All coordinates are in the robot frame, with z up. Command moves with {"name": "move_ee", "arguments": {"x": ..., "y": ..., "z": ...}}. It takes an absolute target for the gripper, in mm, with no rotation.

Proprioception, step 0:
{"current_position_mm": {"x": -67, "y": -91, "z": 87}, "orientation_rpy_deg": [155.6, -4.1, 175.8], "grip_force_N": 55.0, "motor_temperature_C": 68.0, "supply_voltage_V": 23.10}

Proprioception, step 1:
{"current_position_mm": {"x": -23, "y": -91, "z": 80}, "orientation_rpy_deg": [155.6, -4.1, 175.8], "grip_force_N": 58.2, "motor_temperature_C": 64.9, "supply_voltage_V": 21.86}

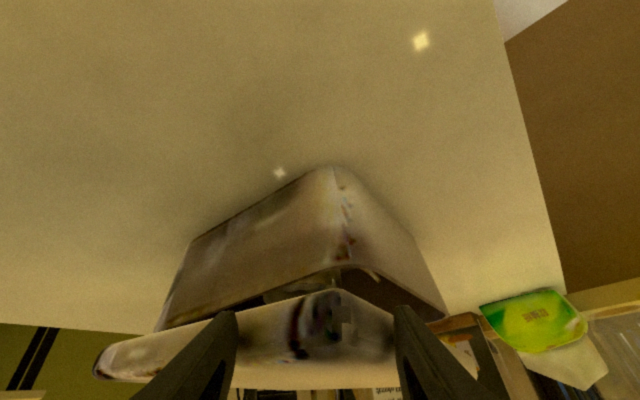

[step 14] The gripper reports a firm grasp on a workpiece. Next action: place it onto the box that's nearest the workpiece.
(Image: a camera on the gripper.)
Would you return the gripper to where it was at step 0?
{"name": "move_ee", "arguments": {"x": -67, "y": -91, "z": 87}}
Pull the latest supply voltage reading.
21.86 V
